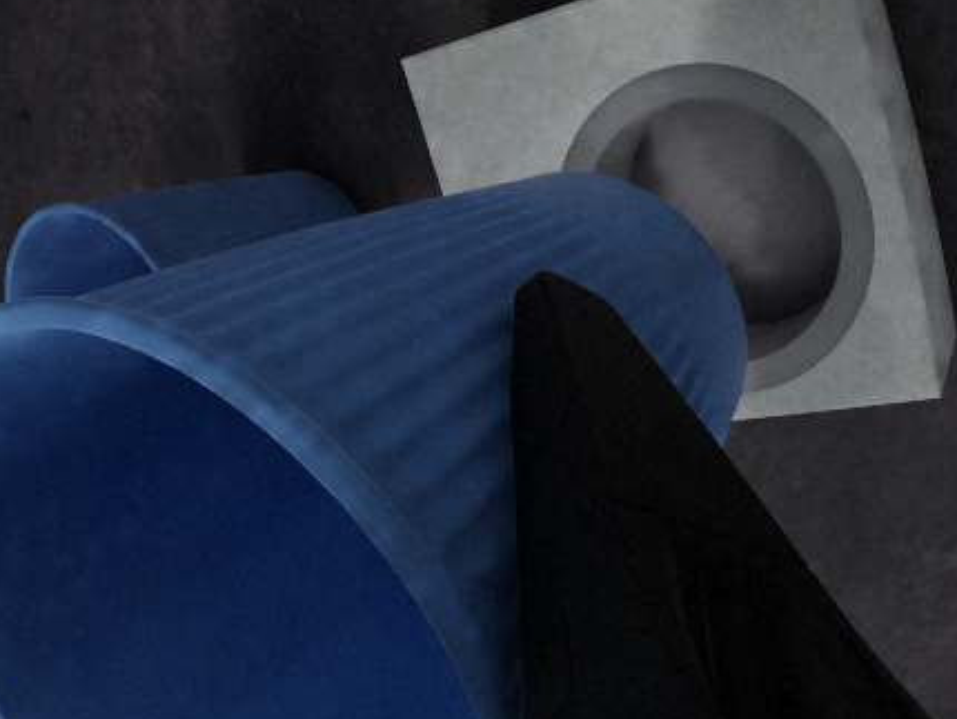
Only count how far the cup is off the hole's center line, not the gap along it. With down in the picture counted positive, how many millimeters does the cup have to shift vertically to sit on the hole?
5 mm
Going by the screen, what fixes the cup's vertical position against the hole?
Bring it lower
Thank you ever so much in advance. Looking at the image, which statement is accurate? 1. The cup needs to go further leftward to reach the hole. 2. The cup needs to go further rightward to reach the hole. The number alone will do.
1
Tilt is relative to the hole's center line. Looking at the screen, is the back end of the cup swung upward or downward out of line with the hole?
downward
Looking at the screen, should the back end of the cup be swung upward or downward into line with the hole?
upward
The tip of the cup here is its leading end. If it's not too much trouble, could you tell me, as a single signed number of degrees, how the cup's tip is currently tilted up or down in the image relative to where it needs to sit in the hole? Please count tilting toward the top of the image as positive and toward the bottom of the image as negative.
+2°
